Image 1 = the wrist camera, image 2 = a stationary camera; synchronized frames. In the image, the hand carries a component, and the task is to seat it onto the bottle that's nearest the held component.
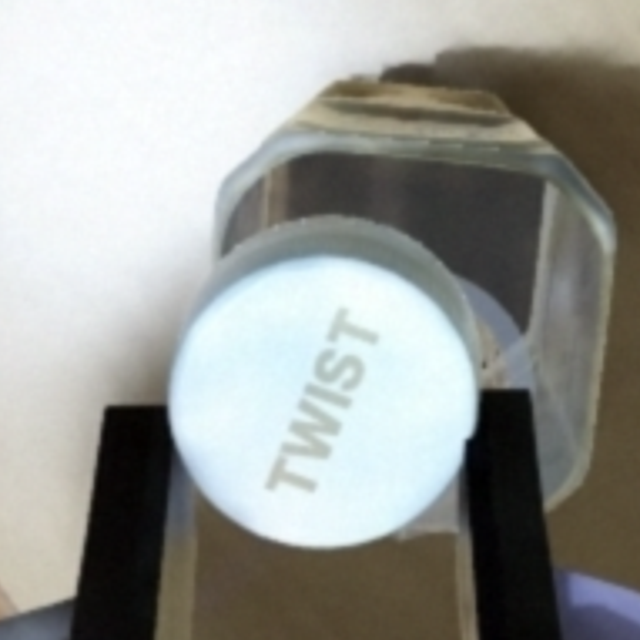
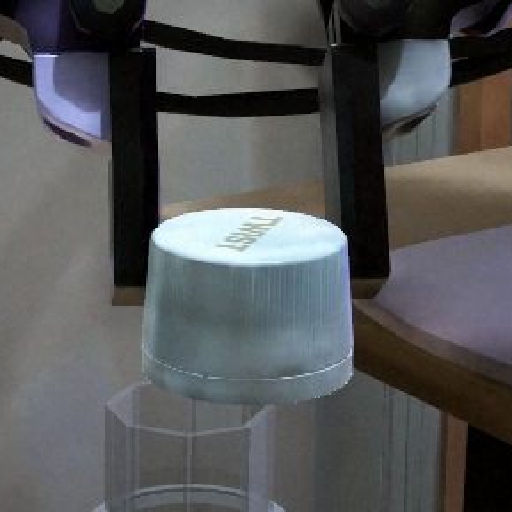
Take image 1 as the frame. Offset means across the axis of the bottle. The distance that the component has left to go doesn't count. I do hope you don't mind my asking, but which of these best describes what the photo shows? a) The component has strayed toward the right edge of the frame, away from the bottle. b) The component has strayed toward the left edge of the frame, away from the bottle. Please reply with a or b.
b
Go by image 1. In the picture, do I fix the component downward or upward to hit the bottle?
Fix it downward in the picture.
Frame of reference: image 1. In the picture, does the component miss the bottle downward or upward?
It misses upward in the picture.
